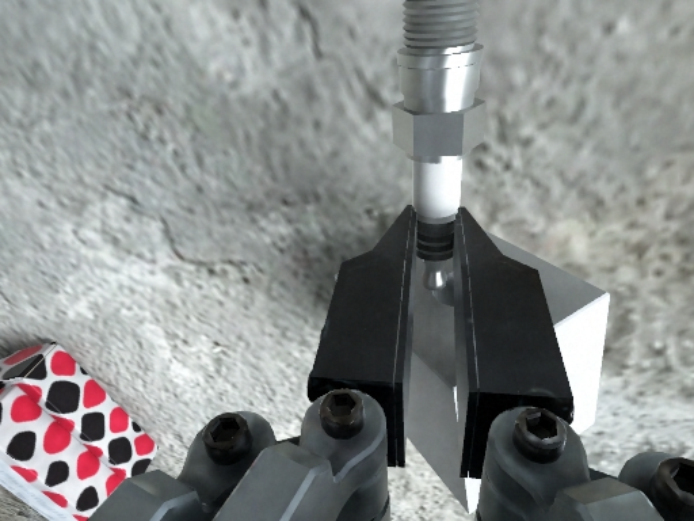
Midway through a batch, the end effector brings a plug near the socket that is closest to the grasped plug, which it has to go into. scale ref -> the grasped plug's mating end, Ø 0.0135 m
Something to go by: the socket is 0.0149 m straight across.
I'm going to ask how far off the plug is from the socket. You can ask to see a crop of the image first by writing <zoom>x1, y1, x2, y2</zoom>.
<zoom>260, 80, 550, 370</zoom>
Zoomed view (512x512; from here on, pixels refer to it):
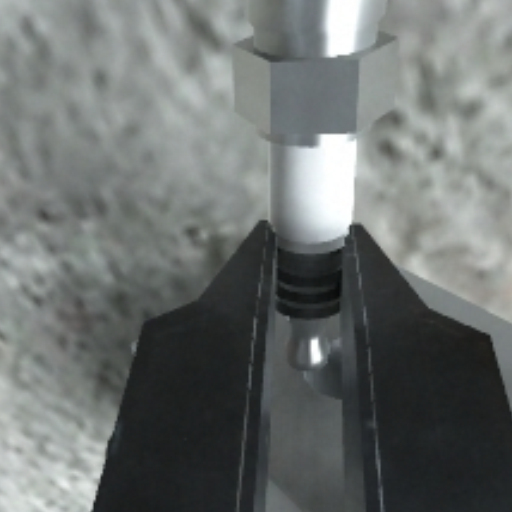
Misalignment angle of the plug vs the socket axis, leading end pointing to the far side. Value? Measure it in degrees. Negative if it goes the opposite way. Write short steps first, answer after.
Leading end at (306, 359)
30 mm back along its center line: (311, 158)
If it were straight, that would be at (280, 164)
The difference has a component of 3.6 px to the far side
At about 3.4 px/mm, that's 3.6 / 3.4 = 1.1 mm
Its back end leans asin(1.1 / 30) = 2° that way, so its leading end points to the near side
So: -2
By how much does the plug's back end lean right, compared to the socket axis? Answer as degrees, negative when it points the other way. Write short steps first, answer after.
Leading end at (306, 359)
30 mm back along its center line: (311, 158)
If it were straight, that would be at (280, 164)
The difference has a component of 31.4 px right
At about 8.38 px/mm, that's 31.4 / 8.38 = 3.7 mm
Its back end leans asin(3.7 / 30) = 7° that way, so its leading end points left
So: +7
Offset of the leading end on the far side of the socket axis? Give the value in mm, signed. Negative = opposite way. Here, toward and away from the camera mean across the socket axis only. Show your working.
Leading end at (306, 359), socket at (355, 366)
Gap along the axis ≈ 4.4 mm
Pushed straight in, it lands at (309, 383)
Its miss has a component of 12.8 px to the near side
Scale that way ≈ 4.34 px/mm
Offset = 12.8 / 4.34 = 2.9 mm
So: -2.9
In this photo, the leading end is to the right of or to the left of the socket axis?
left
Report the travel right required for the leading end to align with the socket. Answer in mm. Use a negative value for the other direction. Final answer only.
+6.7
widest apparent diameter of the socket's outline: 107 px
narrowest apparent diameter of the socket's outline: 64 px
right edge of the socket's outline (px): (409, 361)
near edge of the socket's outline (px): (360, 400)
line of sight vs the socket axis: 52°
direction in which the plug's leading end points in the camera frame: [0.08, 0.84, 0.53]
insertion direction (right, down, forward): [0.21, 0.82, 0.54]
